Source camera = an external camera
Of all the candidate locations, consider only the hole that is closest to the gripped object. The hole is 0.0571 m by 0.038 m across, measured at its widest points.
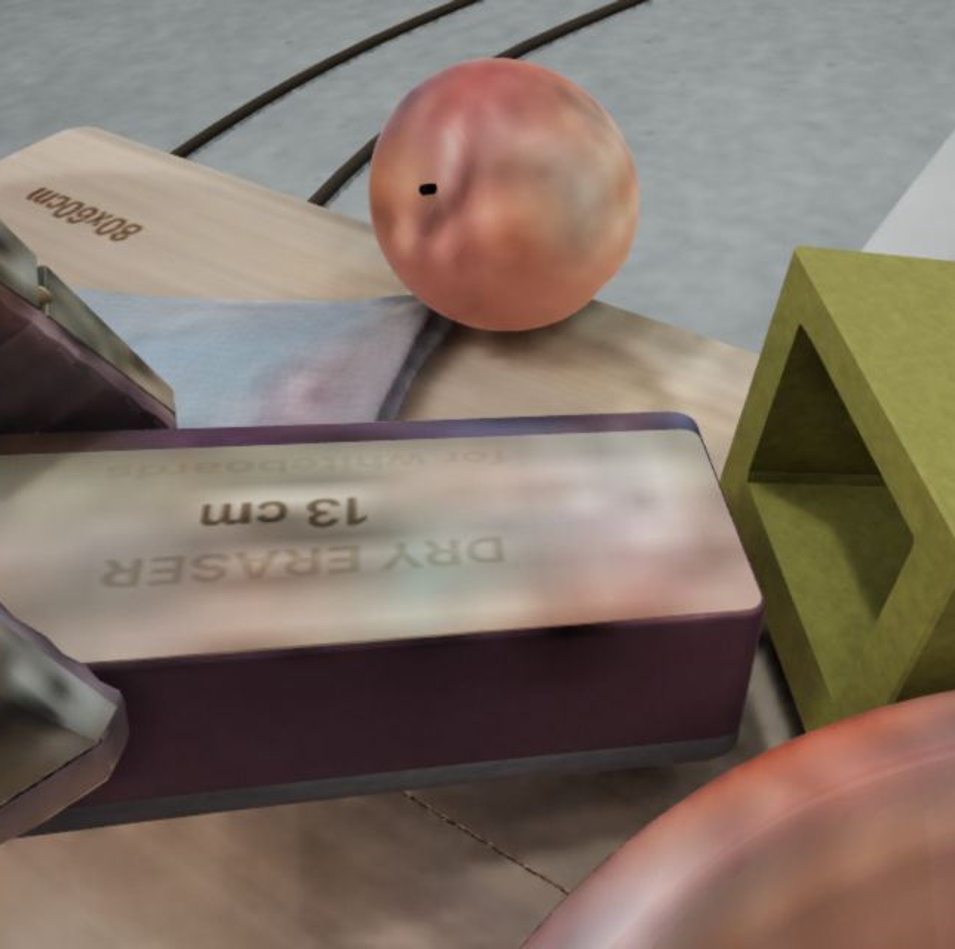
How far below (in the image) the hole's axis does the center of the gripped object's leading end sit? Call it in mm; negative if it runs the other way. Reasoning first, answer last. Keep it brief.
Leading end at (716, 574), hole at (817, 505)
Gap along the axis ≈ 14.4 mm
Pushed straight in, it lands at (792, 575)
Its miss has a component of 70.3 px toward the bottom of the picture
Scale that way ≈ 5.71 px/mm
Offset = 70.3 / 5.71 = 12.3 mm
Answer: 12.3
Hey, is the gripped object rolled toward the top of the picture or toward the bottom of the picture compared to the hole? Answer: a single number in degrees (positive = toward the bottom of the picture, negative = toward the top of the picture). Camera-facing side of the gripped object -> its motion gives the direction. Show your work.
Across its leading end, its midline runs from (704, 644) to (729, 498)
Matched to the hole, that would run from (703, 640) to (730, 502)
So it's rolled about 3° toward the top of the picture
Answer: -3
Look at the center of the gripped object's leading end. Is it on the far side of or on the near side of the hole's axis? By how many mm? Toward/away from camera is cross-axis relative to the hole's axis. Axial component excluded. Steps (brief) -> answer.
Leading end at (716, 574), hole at (817, 505)
Gap along the axis ≈ 14.4 mm
Pushed straight in, it lands at (792, 575)
Its miss has a component of 24.6 px to the far side
Scale that way ≈ 2.34 px/mm
Offset = 24.6 / 2.34 = 10.5 mm
Answer: 10.5 mm to the far side
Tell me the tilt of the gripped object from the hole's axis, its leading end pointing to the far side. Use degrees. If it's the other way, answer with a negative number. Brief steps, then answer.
Leading end at (716, 574)
50 mm back along its center line: (423, 595)
If it were straight, that would be at (425, 574)
The difference has a component of 2.7 px to the far side
At about 0.67 px/mm, that's 2.7 / 0.67 = 4.0 mm
Its tail end leans asin(4.0 / 50) = 5° that way, so its leading end points to the near side
Answer: -5
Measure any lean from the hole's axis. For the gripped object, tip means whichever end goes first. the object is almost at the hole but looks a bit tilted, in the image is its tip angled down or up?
its tip is angled up.
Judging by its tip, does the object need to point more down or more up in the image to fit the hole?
down
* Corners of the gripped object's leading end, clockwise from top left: (694, 410), (771, 606), (740, 755), (675, 551)
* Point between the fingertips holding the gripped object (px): (108, 634)
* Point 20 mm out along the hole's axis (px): (707, 502)
